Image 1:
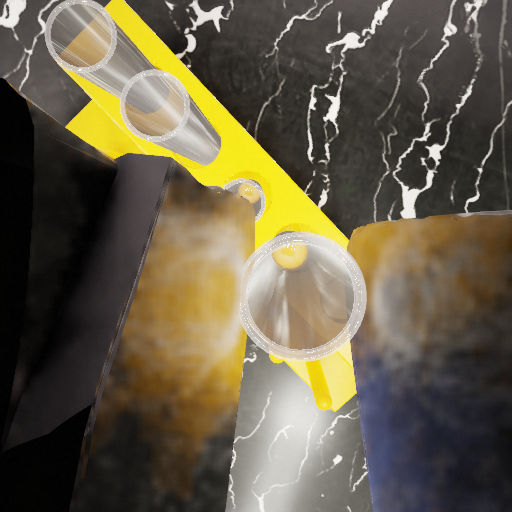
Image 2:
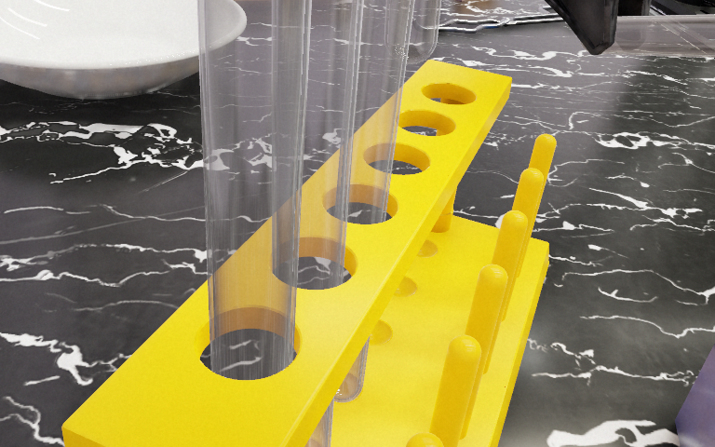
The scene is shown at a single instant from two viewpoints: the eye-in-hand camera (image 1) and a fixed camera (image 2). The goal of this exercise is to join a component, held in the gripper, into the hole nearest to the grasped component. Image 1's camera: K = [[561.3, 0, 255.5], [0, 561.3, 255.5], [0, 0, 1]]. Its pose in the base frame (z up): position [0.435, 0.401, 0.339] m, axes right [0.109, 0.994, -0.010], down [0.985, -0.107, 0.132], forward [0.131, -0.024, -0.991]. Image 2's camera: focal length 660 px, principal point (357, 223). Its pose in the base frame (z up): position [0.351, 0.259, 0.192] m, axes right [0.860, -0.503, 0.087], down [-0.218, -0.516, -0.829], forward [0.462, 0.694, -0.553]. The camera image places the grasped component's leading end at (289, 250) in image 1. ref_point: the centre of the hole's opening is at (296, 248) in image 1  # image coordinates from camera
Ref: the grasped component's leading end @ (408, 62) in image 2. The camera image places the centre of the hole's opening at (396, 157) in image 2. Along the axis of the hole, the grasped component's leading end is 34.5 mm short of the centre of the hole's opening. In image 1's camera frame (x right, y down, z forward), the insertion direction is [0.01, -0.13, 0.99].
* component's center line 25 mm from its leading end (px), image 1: (289, 253)
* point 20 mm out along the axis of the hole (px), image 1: (299, 253)
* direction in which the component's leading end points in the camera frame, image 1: [0.05, -0.05, 1.00]
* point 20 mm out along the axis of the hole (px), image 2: (404, 100)
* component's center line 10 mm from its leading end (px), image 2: (411, 28)
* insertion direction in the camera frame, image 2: [-0.09, 0.83, 0.55]
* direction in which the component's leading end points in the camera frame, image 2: [-0.03, 0.79, 0.61]
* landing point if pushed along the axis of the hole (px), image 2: (394, 166)
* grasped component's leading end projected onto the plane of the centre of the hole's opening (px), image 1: (285, 240)

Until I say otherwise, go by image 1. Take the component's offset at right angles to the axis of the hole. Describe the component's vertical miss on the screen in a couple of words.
Too far up

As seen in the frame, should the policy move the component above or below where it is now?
Below

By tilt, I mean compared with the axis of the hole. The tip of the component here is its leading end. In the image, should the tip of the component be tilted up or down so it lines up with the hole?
up

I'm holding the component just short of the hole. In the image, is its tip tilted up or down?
Down

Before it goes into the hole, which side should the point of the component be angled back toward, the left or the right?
It should be angled back toward the left.

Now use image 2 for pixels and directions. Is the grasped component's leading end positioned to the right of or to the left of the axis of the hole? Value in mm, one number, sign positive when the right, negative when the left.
-0.2
